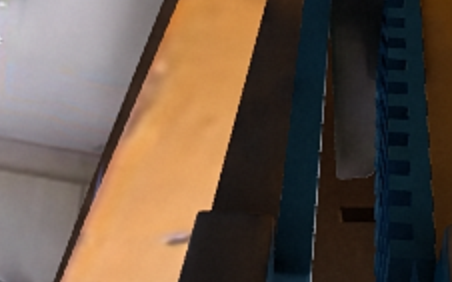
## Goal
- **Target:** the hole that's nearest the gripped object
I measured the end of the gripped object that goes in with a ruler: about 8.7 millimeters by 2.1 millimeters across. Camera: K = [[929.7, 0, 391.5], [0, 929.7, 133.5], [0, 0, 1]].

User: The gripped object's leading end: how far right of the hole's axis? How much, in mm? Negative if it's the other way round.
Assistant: -1.1

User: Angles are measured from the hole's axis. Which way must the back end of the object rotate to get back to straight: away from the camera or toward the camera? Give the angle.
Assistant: Toward the camera, 25°

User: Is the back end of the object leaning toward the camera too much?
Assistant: No

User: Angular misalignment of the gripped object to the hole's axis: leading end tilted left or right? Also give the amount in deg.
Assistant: 8° left

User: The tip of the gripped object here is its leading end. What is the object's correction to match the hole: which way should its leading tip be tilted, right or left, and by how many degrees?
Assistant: Right, 8 degrees

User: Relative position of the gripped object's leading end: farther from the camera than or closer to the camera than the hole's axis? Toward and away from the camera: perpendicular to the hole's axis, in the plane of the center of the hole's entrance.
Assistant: closer

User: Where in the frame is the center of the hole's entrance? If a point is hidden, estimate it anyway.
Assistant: (367, 214)

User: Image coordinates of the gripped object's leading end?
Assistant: (354, 176)

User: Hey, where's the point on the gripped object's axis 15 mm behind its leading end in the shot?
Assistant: (359, 90)

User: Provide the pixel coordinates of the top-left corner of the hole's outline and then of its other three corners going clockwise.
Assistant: (339, 206), (395, 207), (395, 222), (338, 222)

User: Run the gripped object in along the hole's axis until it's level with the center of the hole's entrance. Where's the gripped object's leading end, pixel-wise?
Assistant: (362, 231)

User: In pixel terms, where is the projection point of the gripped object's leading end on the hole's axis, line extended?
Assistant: (360, 158)

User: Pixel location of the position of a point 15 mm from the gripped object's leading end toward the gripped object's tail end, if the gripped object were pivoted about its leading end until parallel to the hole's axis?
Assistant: (348, 130)
